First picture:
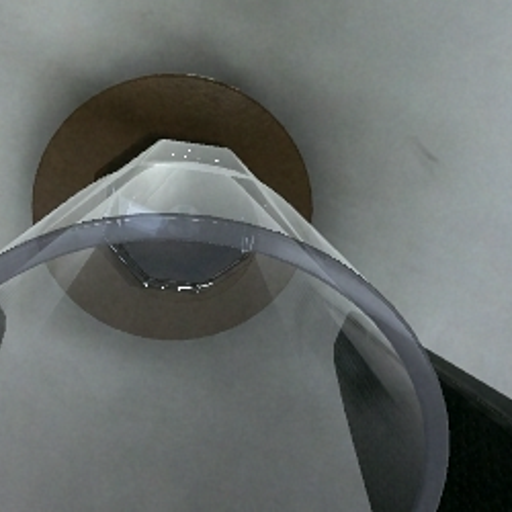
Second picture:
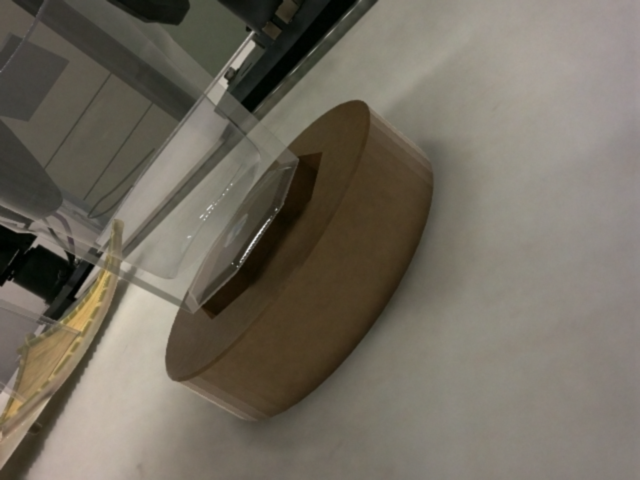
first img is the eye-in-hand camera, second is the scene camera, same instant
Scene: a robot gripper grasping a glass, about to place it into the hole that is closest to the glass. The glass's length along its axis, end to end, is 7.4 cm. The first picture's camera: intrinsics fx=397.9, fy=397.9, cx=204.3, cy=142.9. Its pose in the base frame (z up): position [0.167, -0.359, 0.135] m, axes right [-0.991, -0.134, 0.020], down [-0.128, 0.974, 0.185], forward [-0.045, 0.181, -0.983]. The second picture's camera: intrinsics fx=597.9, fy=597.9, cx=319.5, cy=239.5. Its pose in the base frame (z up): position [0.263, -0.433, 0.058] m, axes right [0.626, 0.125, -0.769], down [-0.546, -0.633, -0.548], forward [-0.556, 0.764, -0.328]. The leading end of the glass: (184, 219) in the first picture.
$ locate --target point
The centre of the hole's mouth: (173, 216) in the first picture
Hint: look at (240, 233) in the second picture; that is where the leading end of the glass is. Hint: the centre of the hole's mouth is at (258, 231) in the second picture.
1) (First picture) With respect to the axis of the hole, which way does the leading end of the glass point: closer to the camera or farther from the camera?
Closer
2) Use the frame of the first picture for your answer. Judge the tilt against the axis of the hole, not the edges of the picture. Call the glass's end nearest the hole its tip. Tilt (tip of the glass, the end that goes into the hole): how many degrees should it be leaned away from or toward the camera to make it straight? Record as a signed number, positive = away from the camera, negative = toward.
1.9°
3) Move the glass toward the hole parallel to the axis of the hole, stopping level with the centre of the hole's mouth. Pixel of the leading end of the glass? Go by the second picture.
(250, 240)
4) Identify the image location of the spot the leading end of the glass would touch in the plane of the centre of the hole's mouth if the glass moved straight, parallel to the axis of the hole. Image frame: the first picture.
(184, 215)
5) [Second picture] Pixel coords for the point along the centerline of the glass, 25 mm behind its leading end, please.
(158, 176)
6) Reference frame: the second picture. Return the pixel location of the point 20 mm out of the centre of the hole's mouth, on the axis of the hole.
(193, 187)
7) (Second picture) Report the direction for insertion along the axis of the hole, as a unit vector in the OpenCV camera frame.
[0.77, 0.55, 0.33]
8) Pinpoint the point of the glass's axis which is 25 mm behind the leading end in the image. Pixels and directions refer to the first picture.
(181, 262)
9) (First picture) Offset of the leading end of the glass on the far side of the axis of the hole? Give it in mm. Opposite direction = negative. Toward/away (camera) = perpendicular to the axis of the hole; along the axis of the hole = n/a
-0.8
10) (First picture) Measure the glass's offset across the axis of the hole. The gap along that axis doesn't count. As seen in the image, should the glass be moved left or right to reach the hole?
Left
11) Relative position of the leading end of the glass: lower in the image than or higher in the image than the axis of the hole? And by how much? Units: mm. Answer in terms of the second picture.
3.1 mm lower
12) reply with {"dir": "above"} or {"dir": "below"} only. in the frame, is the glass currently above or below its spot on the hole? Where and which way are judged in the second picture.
{"dir": "below"}
